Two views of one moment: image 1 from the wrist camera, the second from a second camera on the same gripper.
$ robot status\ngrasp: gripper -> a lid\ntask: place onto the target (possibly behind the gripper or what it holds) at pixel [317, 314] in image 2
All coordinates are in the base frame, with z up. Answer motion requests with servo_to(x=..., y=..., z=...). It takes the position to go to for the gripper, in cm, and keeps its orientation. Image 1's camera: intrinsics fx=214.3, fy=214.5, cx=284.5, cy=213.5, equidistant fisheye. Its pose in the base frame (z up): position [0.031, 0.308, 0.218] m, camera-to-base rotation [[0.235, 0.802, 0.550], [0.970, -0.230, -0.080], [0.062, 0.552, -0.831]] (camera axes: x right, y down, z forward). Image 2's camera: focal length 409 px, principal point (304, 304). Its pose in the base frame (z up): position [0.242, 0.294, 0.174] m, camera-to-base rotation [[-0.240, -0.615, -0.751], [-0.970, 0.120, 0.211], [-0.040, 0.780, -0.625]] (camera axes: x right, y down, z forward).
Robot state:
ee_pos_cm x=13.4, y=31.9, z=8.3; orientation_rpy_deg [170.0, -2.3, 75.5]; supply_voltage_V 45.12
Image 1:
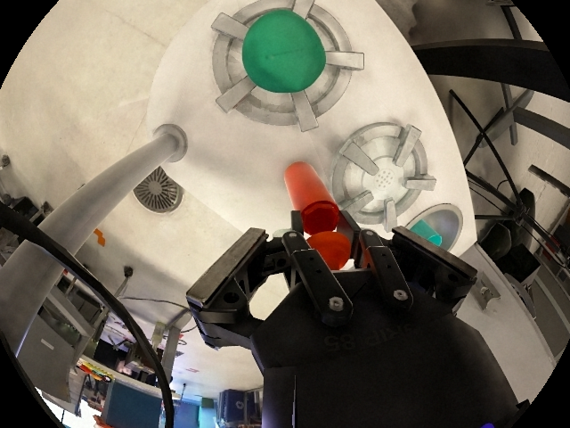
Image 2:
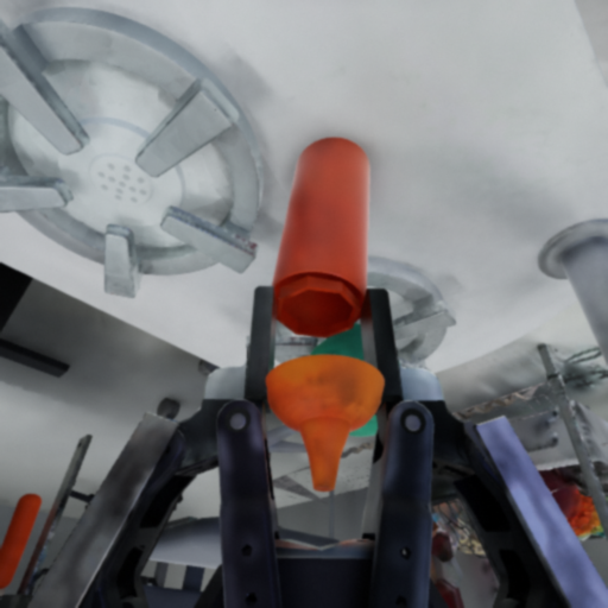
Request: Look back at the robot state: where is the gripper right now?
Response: x=13.4, y=31.9, z=8.3
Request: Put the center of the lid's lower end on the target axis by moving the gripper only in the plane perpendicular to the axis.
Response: servo_to(x=13.2, y=32.2, z=8.3)
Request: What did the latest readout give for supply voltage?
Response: 45.12 V
